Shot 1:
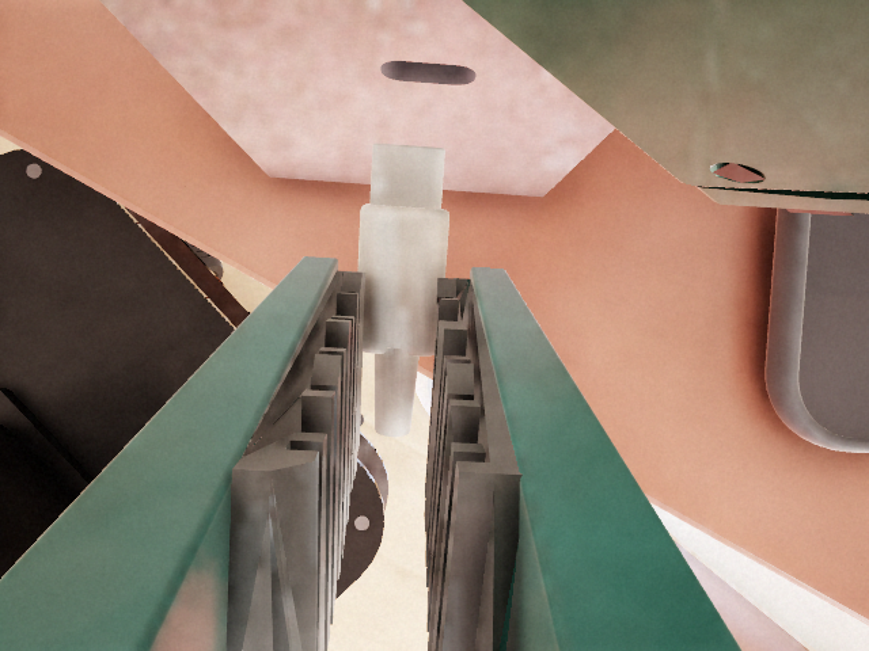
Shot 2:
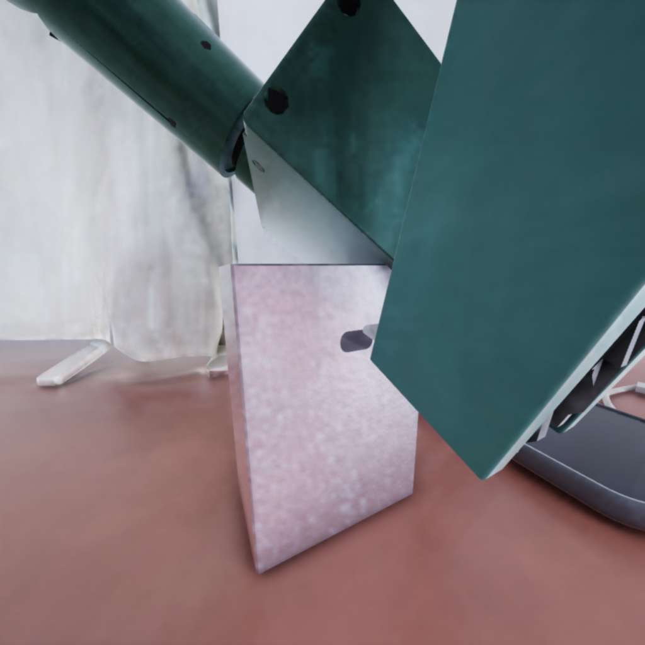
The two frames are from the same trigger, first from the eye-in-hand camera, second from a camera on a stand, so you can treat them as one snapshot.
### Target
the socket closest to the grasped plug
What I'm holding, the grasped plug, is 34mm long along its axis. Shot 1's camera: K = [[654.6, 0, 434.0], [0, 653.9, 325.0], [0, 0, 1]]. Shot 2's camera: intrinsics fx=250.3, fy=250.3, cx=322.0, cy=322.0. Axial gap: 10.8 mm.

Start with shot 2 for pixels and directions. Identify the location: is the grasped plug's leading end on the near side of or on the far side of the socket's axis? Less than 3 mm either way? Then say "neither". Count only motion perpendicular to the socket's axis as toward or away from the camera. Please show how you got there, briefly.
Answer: Shot 2: leading end at (375, 327), socket at (357, 340)
Shot 1: leading end at (409, 145), socket at (428, 73)
Let g be the gap along the axis, d the offset away from shot 2's camera, and s the offset downward in shot 2
s ≈ -5.2 mm
In shot 2 it looks 3.0 mm out along the axis: 0.6 g + 0.8 d + 0.04 s = 3.0
In shot 1 it looks 7.8 mm out along the axis: 0.93 g + 0.14 d + 0.33 s = 7.8
Solving: g = 10.9 mm, d = -4.1 mm
=> near side
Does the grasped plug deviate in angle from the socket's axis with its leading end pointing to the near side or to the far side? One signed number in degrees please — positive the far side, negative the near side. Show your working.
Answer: Leading end at (375, 327)
10 mm back along its center line: (402, 345)
If it were straight, that would be at (403, 336)
The difference has a component of 2.8 px to the far side
At about 3.25 px/mm, that's 2.8 / 3.25 = 0.9 mm
Its back end leans asin(0.9 / 10) = 5° that way, so its leading end points to the near side
=> -5
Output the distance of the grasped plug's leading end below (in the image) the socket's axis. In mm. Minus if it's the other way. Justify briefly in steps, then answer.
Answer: Leading end at (375, 327), socket at (357, 340)
Gap along the axis ≈ 10.8 mm
Pushed straight in, it lands at (352, 320)
Its miss has a component of 17.2 px toward the top of the picture
Scale that way ≈ 3.33 px/mm
Offset = 17.2 / 3.33 = 5.2 mm
=> -5.2
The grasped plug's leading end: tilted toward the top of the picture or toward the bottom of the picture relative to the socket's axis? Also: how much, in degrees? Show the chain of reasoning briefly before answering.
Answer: Leading end at (375, 327)
10 mm back along its center line: (402, 345)
If it were straight, that would be at (403, 336)
The difference has a component of 8.5 px toward the bottom of the picture
At about 4.46 px/mm, that's 8.5 / 4.46 = 1.9 mm
Its back end leans asin(1.9 / 10) = 11° that way, so its leading end points toward the top of the picture
=> up, 11°
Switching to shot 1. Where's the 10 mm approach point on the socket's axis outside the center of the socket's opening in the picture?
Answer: (423, 154)
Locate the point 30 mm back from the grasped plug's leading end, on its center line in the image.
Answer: (394, 397)
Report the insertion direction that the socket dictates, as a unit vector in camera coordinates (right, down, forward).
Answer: [0.07, -1.00, 0.00]
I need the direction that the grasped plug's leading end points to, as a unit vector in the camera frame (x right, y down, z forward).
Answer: [0.07, -0.98, -0.21]
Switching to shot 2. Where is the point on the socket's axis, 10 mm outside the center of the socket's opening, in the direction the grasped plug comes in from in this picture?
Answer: (377, 349)
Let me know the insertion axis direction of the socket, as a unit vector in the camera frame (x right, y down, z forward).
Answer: [-0.44, -0.17, 0.88]
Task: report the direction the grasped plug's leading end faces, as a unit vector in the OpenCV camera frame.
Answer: [-0.43, -0.38, 0.82]
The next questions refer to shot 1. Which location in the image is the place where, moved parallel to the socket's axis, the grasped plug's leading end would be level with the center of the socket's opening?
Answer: (415, 50)
